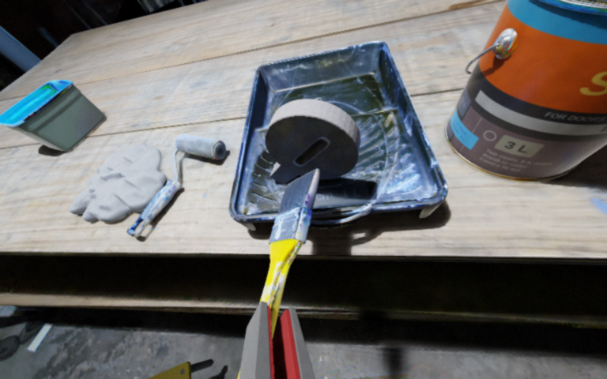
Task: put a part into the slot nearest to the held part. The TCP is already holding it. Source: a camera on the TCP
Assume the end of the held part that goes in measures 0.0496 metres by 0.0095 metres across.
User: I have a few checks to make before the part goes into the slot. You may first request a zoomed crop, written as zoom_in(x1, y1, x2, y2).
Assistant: zoom_in(140, 90, 400, 350)
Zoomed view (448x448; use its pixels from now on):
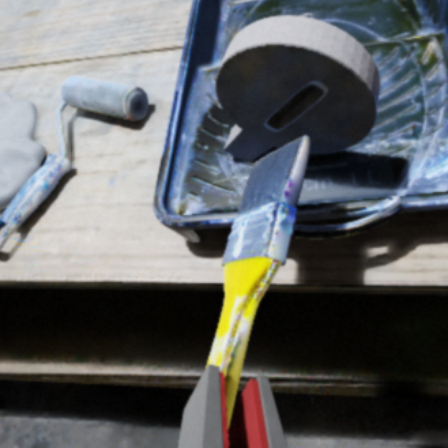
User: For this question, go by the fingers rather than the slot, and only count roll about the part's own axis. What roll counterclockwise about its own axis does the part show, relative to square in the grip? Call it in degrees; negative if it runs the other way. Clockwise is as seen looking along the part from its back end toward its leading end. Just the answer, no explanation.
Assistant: -11
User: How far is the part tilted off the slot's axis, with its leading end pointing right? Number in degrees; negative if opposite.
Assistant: -1
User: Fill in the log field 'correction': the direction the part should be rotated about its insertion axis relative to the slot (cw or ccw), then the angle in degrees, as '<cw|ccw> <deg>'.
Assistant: ccw 7
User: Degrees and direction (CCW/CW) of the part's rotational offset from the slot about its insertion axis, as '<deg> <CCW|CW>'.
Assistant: 7 CW
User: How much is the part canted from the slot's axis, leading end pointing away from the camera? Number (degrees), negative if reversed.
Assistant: 1
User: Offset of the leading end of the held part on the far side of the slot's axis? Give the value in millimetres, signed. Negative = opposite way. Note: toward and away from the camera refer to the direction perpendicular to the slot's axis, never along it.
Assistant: 8.6
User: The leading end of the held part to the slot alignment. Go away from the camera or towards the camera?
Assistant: Towards
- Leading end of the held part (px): (280, 150)
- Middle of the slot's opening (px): (292, 109)
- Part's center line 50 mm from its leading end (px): (259, 231)
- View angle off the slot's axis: 52°
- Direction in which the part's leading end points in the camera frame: [0.21, -0.85, 0.49]
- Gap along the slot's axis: 24.1 mm
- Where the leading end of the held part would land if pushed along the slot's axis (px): (290, 117)
